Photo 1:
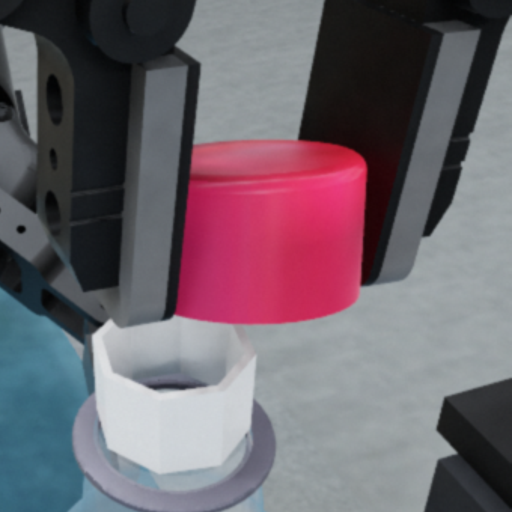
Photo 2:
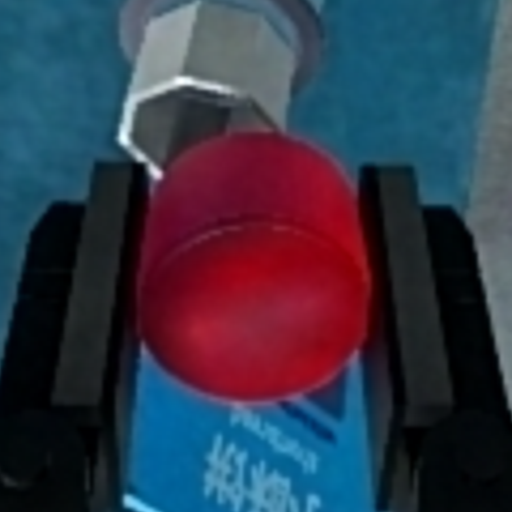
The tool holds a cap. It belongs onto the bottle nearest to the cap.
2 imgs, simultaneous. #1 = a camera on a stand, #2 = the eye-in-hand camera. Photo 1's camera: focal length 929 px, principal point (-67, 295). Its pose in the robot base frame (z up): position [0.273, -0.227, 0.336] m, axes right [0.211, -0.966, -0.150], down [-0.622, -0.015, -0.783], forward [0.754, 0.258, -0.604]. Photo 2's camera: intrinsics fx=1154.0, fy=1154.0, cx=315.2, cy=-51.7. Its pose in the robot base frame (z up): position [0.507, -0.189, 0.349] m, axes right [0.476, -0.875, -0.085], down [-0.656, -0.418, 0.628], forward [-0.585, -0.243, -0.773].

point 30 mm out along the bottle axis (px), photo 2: (160, 318)
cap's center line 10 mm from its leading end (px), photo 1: (246, 220)
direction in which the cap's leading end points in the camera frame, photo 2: [-0.07, -0.36, 0.93]
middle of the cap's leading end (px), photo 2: (252, 225)
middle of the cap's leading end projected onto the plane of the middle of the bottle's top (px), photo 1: (241, 346)

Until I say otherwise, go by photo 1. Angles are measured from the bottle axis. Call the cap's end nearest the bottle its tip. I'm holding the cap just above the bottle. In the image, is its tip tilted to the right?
Yes

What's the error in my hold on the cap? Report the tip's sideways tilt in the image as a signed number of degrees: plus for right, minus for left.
2°

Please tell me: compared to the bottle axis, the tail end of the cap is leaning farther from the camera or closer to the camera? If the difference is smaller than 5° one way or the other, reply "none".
farther
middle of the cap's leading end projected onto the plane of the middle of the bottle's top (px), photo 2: (262, 163)
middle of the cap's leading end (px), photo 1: (245, 288)
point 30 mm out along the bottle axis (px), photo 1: (173, 176)
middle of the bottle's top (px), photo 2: (200, 136)
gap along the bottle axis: 11.2 mm
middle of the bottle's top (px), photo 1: (172, 344)

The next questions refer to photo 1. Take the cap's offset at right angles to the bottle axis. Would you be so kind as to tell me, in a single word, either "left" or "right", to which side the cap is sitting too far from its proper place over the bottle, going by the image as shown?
right

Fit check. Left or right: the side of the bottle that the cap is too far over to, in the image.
Right
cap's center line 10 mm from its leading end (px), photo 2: (253, 270)

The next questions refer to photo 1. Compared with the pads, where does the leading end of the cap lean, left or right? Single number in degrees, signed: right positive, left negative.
-1

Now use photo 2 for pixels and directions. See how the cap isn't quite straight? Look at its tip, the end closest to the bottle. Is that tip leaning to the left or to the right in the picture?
Left

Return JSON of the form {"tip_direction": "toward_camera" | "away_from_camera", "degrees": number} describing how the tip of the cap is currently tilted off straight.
{"tip_direction": "away_from_camera", "degrees": 19}

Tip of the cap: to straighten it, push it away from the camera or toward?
Toward

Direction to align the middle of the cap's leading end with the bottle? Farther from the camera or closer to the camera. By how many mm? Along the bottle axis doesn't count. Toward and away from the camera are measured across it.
3.4 mm closer
